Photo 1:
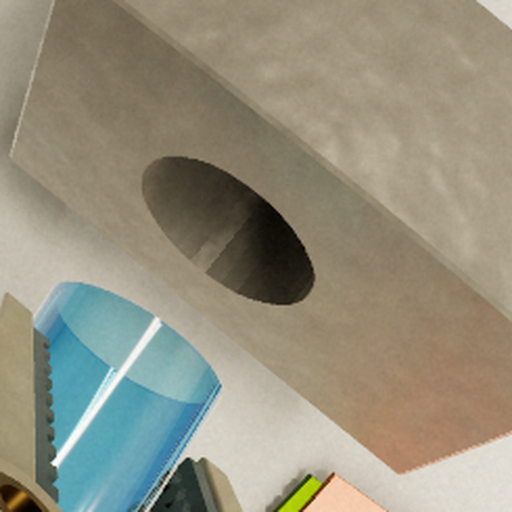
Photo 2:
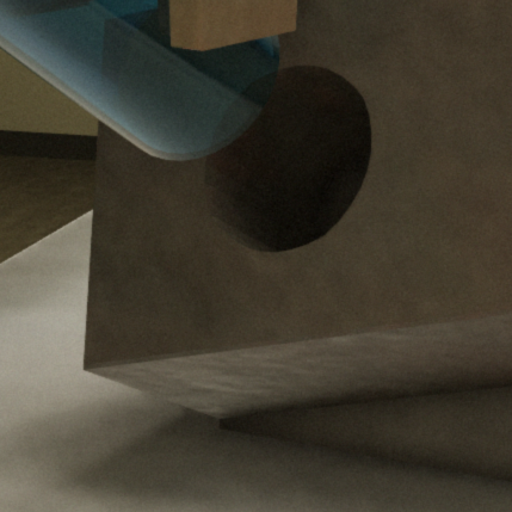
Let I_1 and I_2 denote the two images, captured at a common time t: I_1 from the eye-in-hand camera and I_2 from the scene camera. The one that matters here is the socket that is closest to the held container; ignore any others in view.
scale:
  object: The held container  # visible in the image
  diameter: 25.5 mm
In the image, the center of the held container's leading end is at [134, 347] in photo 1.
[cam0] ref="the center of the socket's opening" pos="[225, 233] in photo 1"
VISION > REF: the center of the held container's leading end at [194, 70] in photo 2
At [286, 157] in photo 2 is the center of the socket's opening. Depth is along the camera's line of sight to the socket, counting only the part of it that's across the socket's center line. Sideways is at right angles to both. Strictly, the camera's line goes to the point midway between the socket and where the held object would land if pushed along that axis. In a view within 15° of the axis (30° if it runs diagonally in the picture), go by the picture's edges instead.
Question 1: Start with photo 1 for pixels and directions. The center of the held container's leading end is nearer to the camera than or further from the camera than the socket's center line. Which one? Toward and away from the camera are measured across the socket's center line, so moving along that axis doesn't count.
Nearer

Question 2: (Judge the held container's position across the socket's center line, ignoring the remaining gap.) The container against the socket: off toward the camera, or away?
toward the camera
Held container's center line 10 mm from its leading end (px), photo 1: [91, 410]
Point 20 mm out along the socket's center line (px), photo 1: [139, 340]
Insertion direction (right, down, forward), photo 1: [0.63, -0.67, 0.40]
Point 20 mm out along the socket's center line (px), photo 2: [204, 105]
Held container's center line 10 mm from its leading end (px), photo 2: [153, 37]
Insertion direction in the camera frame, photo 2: [0.40, 0.19, 0.89]
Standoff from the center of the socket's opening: 22.6 mm
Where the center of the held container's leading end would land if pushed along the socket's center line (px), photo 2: [287, 132]
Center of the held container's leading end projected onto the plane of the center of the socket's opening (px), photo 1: [234, 223]

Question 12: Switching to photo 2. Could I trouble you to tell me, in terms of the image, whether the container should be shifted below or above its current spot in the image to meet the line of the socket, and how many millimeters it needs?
Below, 3.2 mm

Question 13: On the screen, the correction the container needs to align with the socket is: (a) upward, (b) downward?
(b) downward

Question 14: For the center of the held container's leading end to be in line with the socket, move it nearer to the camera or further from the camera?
Nearer

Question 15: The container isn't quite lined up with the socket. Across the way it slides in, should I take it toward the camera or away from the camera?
toward
